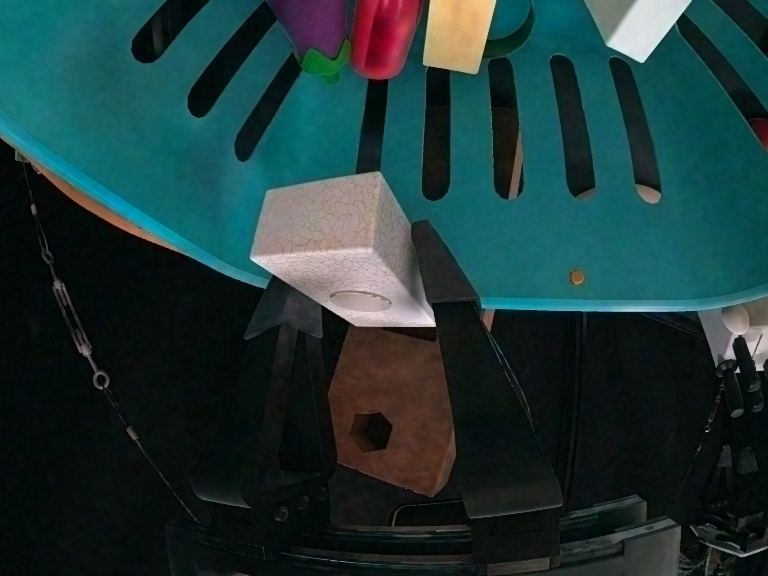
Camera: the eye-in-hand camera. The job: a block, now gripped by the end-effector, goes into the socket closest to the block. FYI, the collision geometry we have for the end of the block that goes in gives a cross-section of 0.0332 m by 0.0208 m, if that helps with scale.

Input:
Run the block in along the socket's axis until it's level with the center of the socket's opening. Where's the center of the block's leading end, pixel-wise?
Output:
[413, 317]

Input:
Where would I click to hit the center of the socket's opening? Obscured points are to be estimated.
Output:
[406, 311]

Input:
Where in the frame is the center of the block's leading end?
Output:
[397, 301]

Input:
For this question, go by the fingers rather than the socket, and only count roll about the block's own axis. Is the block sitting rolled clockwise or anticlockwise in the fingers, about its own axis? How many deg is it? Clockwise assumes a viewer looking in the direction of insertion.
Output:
clockwise, 9.4 deg

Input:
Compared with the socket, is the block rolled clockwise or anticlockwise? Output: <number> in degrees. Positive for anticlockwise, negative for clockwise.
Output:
12.3

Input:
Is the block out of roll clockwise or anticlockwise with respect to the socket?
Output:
anticlockwise

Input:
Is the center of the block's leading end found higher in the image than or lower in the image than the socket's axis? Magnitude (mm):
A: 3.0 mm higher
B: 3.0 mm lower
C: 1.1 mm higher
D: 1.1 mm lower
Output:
B

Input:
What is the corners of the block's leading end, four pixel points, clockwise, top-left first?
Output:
[361, 278], [439, 275], [437, 327], [355, 326]

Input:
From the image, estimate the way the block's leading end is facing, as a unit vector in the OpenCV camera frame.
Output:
[0.33, 0.33, 0.88]

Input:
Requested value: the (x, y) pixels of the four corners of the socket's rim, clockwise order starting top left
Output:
[379, 283], [447, 296], [435, 342], [366, 325]

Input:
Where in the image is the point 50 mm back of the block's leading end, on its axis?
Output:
[343, 247]
